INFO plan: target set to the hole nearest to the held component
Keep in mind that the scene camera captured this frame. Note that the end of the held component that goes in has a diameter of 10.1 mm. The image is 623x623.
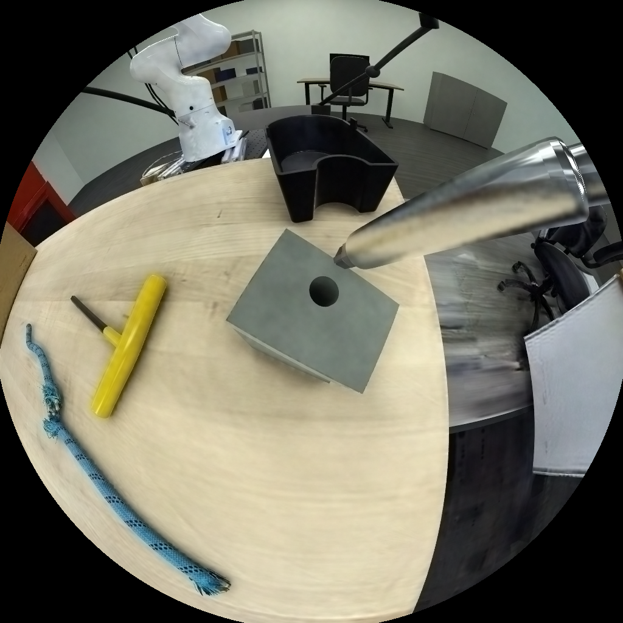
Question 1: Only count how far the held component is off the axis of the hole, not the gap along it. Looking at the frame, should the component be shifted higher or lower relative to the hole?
Lower

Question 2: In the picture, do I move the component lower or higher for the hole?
Move it lower in the picture.

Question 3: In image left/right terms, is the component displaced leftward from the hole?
Yes

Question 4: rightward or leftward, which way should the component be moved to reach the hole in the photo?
rightward

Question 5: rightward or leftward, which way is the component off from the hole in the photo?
leftward

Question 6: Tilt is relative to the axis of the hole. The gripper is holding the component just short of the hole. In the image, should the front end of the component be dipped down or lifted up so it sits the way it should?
down

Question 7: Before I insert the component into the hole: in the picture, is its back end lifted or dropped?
Dropped

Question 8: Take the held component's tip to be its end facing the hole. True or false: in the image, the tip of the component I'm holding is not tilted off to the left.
False

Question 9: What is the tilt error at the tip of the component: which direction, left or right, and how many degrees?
Left, 3°
